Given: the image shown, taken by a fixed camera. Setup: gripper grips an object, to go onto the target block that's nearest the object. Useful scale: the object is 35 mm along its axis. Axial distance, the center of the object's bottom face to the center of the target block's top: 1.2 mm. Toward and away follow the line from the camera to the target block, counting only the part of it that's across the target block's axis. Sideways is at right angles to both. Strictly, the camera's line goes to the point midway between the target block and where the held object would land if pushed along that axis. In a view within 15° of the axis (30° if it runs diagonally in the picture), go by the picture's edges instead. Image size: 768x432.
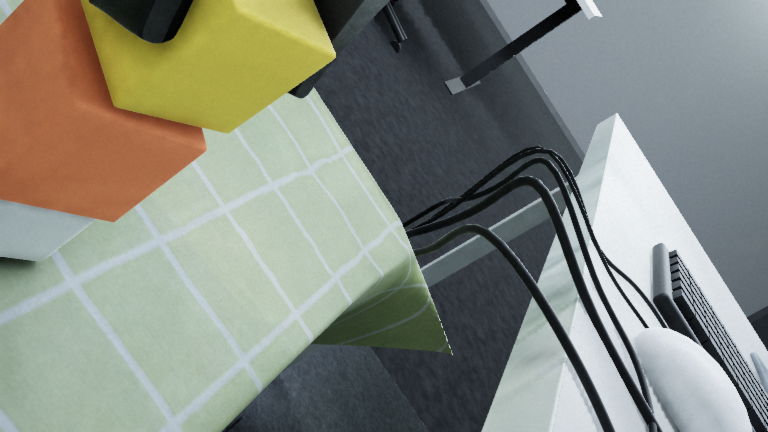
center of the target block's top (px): (133, 64)
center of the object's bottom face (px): (154, 60)
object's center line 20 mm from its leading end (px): (215, 10)
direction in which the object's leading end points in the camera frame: [-0.79, 0.45, 0.41]
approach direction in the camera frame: [-0.77, 0.48, 0.41]
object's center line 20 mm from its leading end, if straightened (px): (213, 6)
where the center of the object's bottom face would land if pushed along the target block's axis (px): (151, 63)

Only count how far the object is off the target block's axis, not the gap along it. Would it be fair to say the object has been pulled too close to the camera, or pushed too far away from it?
pushed

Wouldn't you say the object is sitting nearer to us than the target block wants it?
No

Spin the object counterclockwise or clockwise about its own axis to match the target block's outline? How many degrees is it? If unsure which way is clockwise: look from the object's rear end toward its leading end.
clockwise, 8°

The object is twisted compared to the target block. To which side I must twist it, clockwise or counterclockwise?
Clockwise

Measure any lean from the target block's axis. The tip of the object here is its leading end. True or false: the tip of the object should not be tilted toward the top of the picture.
True

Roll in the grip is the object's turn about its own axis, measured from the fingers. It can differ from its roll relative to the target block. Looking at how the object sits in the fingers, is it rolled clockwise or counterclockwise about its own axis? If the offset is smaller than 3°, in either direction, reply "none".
counterclockwise
